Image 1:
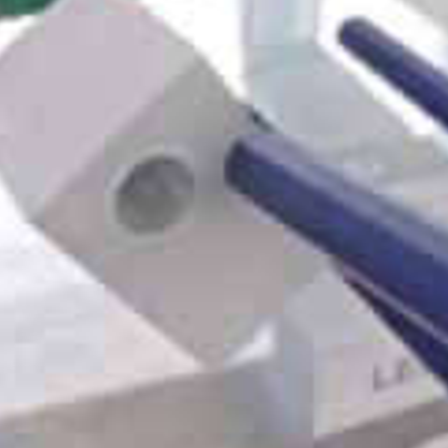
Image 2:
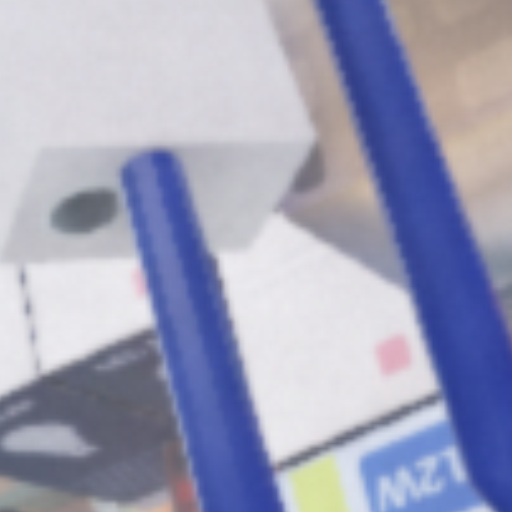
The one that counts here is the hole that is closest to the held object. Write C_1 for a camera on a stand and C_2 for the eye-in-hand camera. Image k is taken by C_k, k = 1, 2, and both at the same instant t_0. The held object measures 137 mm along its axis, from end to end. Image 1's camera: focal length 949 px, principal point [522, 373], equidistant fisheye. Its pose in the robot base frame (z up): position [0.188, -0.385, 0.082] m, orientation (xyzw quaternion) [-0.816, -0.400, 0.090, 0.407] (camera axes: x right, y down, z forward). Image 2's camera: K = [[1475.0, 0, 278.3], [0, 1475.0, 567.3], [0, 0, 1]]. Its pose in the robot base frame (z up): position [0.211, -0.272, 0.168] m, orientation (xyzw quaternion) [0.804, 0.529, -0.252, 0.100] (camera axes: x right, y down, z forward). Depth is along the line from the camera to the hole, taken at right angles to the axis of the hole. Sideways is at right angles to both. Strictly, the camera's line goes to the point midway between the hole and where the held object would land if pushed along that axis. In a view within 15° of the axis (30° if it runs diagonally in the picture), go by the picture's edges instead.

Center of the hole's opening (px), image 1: [155, 195]
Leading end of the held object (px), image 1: [256, 164]
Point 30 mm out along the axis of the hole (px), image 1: [306, 361]
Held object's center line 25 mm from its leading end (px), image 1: [397, 250]
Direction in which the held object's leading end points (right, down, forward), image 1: [-0.69, -0.46, 0.56]
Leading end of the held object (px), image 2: [150, 173]
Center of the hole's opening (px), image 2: [86, 212]
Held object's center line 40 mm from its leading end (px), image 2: [226, 452]
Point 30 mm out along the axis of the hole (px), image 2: [155, 422]
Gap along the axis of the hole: 2.0 mm
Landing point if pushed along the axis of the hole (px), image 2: [146, 160]
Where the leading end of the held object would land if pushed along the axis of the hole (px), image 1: [247, 155]
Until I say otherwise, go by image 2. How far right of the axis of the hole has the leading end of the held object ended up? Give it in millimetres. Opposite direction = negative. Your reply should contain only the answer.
+9.0
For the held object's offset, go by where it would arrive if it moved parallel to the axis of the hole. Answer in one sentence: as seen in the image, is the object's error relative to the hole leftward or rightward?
Its error is rightward.
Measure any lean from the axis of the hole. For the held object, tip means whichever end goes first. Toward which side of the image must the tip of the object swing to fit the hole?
Left
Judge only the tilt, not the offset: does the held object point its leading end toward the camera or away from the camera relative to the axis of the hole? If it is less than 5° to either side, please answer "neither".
Away
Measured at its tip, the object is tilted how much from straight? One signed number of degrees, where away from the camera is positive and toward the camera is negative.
+8°
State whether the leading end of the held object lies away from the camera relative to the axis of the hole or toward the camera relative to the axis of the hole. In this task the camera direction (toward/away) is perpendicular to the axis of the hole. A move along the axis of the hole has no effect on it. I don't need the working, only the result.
Toward
